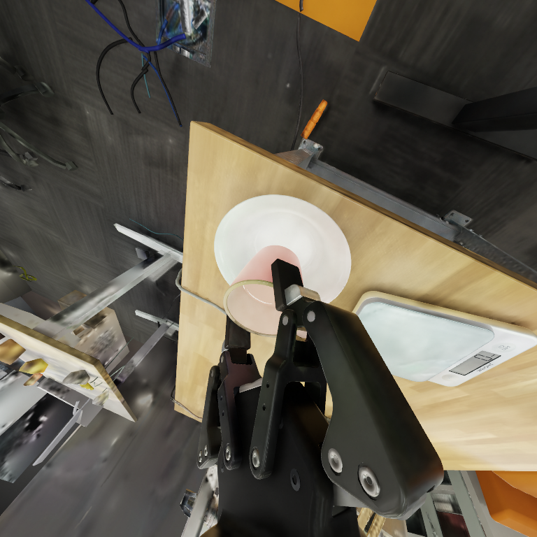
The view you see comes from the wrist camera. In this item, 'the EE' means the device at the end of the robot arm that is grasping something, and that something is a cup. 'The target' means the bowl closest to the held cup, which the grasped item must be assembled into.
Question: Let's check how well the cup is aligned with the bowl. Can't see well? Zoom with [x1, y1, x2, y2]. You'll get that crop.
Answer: [130, 100, 430, 400]
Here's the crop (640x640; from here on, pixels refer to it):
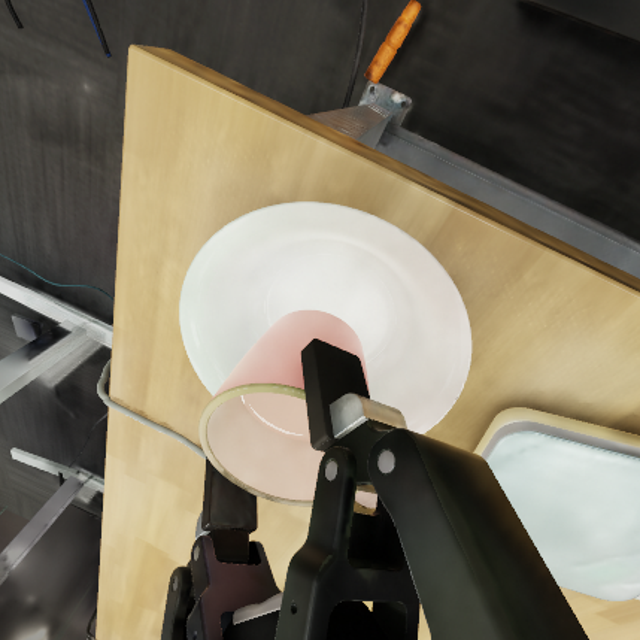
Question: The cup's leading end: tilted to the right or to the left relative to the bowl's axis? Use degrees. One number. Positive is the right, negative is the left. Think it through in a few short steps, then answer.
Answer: Leading end at [313, 351]
50 mm back along its center line: [291, 422]
If it were straight, that would be at [285, 419]
The difference has a component of 6.7 px to the right
At about 2.49 px/mm, that's 6.7 / 2.49 = 2.7 mm
Its rear end leans asin(2.7 / 50) = 3° that way, so its leading end points to the left
Answer: -3
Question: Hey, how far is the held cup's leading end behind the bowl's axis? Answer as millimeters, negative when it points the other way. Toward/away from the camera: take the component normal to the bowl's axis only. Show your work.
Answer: Leading end at [313, 351], bowl at [312, 355]
Gap along the axis ≈ 10.8 mm
Pushed straight in, it lands at [318, 340]
Its miss has a component of 17.1 px toward the viewer
Scale that way ≈ 1.51 px/mm
Offset = 17.1 / 1.51 = 11.3 mm
Answer: -11.3
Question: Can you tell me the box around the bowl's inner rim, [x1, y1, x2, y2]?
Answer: [184, 210, 465, 453]
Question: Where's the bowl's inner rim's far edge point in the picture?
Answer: [277, 440]
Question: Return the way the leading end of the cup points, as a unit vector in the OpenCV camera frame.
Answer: [0.21, -0.59, 0.78]
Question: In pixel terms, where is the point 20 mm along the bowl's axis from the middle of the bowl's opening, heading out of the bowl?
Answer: [303, 378]
